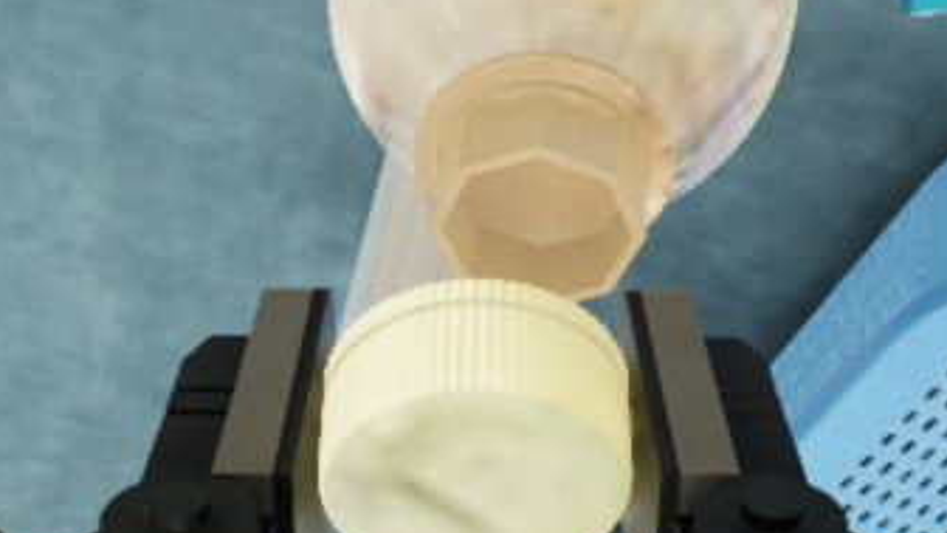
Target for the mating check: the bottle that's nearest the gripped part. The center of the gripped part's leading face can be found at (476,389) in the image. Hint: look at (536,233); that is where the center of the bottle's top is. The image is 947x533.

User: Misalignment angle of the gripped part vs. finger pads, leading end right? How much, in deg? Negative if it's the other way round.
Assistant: -1
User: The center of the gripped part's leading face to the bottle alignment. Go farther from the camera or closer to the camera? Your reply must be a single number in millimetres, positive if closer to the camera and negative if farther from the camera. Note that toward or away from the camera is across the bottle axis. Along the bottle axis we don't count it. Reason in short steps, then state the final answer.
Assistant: Leading end at (476,389), bottle at (536,233)
Gap along the axis ≈ 30.8 mm
Pushed straight on, it lands at (497,191)
Its miss has a component of 37.7 px closer to the camera
Scale that way ≈ 6.67 px/mm
Offset = 37.7 / 6.67 = 5.7 mm
=> -5.7
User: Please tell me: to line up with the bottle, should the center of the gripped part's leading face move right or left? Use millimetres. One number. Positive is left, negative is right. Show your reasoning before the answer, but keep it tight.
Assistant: Leading end at (476,389), bottle at (536,233)
Gap along the axis ≈ 30.8 mm
Pushed straight on, it lands at (497,191)
Its miss has a component of 43.1 px left
Scale that way ≈ 8.74 px/mm
Offset = 43.1 / 8.74 = 4.9 mm
=> -4.9
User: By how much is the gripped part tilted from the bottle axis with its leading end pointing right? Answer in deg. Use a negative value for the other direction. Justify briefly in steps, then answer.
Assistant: Leading end at (476,389)
10 mm back along its center line: (477,464)
If it were straight, that would be at (468,465)
The difference has a component of 8.8 px right
At about 10.44 px/mm, that's 8.8 / 10.44 = 0.8 mm
Its tail end leans asin(0.8 / 10) = 5° that way, so its leading end points left
=> -5
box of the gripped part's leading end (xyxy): [323, 277, 627, 487]
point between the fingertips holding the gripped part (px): (476,399)
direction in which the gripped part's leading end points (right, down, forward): [-0.03, -0.71, 0.70]
